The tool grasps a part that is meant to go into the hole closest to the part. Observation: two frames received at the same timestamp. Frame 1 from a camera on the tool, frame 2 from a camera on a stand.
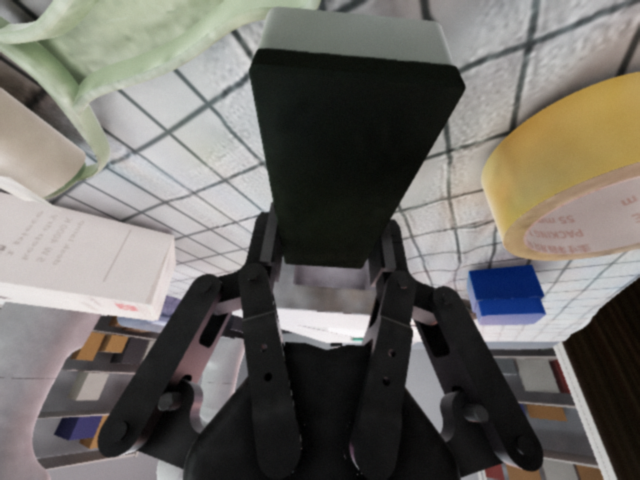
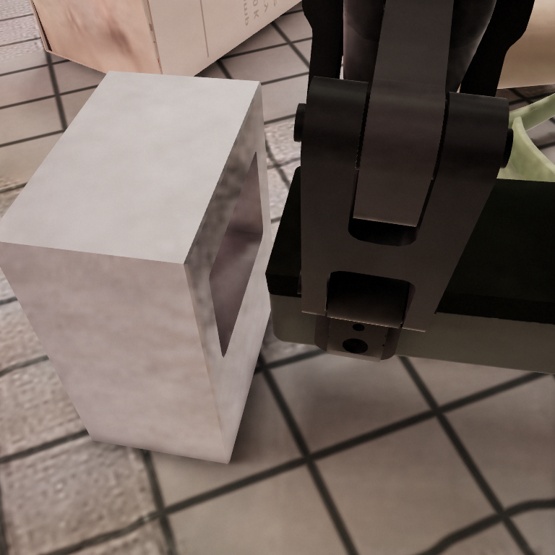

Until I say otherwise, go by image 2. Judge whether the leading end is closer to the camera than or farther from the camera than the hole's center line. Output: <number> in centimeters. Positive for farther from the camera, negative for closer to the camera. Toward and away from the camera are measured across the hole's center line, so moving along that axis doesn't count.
1.0

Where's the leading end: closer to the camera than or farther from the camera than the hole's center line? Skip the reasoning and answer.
Farther

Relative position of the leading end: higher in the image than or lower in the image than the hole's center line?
Higher

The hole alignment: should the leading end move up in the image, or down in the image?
Down

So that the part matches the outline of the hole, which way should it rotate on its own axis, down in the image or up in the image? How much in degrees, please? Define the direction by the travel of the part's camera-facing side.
Up, 1.0°

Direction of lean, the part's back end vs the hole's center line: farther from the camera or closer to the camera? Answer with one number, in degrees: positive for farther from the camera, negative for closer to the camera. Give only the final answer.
-1.4

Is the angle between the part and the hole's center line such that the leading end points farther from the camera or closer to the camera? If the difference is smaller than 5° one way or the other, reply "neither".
neither
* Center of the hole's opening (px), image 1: [335, 262]
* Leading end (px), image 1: [324, 245]
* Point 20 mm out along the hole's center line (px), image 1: [339, 248]
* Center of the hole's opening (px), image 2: [240, 252]
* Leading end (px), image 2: [283, 250]
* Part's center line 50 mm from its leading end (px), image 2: [451, 266]
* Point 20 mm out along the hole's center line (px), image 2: [307, 260]
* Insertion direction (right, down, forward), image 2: [-0.98, -0.12, 0.17]
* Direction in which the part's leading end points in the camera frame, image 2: [-0.98, -0.10, 0.19]
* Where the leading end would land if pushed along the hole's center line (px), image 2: [248, 246]
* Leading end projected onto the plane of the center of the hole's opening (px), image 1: [323, 253]

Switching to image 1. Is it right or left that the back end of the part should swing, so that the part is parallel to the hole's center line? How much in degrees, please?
Left, 0.4°
